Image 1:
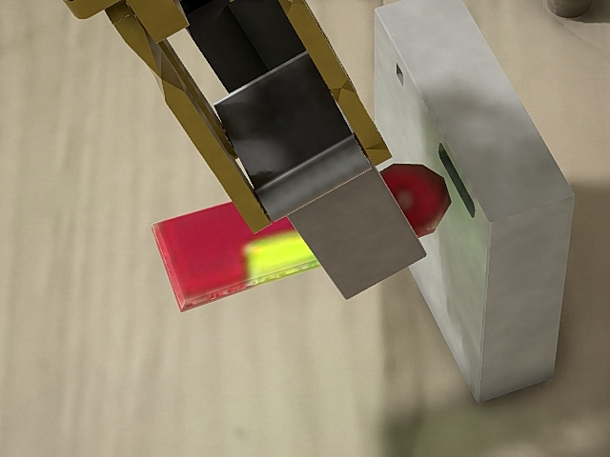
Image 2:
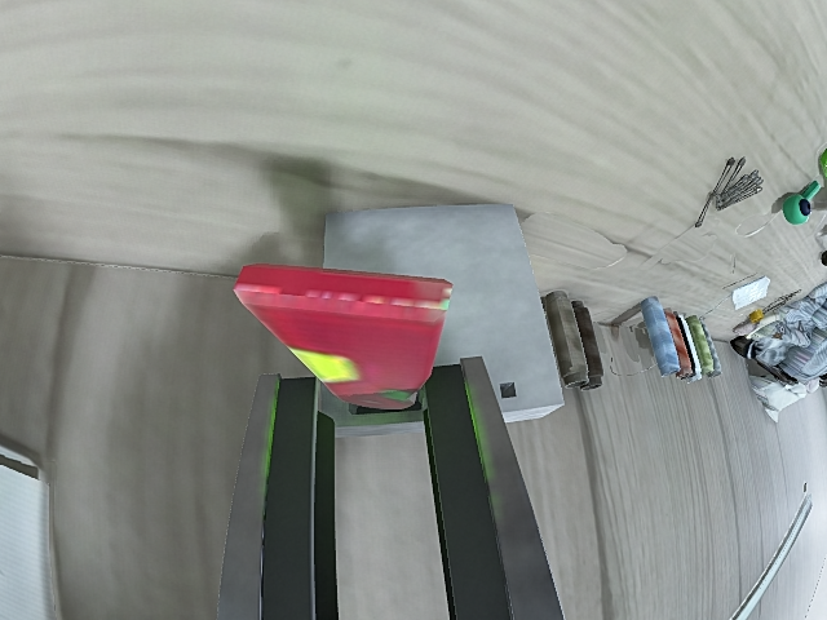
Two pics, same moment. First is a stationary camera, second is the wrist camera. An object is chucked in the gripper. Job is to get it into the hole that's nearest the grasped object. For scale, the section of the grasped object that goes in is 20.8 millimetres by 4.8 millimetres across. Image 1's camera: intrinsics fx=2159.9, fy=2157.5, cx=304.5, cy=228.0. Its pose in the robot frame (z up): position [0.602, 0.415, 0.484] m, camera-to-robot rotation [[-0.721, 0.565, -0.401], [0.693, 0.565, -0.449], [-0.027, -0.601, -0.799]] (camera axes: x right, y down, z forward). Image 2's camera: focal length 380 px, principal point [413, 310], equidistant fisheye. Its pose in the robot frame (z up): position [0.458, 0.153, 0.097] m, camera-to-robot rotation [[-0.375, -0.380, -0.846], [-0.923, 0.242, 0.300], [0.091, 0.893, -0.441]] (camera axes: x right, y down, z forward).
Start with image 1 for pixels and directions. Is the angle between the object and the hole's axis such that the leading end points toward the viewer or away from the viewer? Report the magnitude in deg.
Away, 3°
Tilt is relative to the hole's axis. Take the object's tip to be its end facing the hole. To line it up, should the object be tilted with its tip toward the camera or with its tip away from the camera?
Tilt it 3° with its tip toward the camera.
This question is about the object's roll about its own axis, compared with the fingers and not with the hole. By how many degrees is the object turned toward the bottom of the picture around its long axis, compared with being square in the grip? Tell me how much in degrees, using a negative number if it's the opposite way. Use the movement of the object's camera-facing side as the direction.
+11
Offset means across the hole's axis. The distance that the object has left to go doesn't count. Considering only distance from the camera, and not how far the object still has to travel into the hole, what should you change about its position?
Move it farther from the camera
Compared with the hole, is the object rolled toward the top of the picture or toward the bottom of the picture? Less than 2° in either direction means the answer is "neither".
Down
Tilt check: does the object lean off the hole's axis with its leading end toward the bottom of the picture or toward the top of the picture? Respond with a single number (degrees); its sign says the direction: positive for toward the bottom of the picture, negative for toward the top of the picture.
+2
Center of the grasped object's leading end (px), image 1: [447, 189]
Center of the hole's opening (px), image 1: [456, 180]
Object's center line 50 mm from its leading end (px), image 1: [252, 244]
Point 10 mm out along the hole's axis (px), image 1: [418, 192]
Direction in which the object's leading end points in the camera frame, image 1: [0.93, -0.26, 0.24]
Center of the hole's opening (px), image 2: [386, 401]
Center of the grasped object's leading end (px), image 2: [378, 400]
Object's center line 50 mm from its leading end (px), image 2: [357, 347]
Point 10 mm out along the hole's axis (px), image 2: [384, 393]
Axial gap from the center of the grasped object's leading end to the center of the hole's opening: 3 mm
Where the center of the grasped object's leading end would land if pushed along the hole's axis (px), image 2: [379, 403]
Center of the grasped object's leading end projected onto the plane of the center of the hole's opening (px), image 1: [460, 185]
